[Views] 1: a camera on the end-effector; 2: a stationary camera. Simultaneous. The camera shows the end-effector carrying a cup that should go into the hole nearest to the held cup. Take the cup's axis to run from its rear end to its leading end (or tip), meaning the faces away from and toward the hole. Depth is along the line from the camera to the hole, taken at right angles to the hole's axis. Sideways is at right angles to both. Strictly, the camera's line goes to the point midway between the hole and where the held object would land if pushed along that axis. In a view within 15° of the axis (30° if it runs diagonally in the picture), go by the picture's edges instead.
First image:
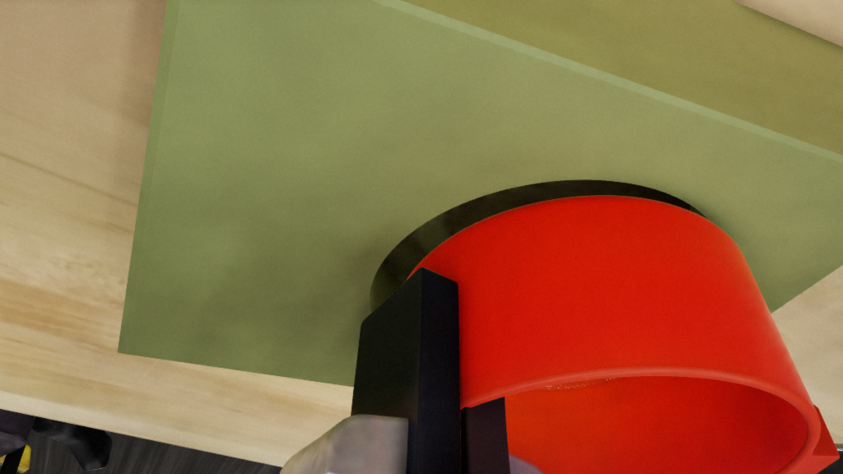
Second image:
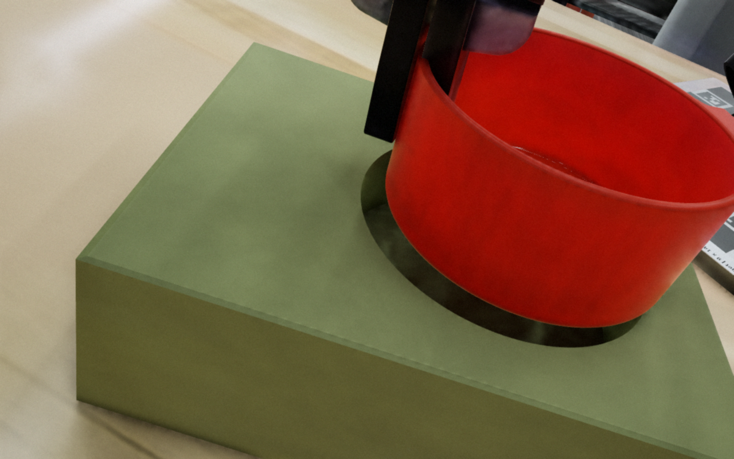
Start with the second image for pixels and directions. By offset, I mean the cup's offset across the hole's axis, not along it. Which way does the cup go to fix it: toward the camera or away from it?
Toward the camera, 3.1 mm.
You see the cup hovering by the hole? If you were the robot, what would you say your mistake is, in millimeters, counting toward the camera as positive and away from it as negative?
-3.1 mm
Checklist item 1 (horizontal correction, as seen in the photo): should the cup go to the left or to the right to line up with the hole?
Left
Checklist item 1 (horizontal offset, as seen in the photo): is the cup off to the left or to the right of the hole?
Right
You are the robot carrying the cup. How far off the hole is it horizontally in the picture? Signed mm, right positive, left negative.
+2.7 mm
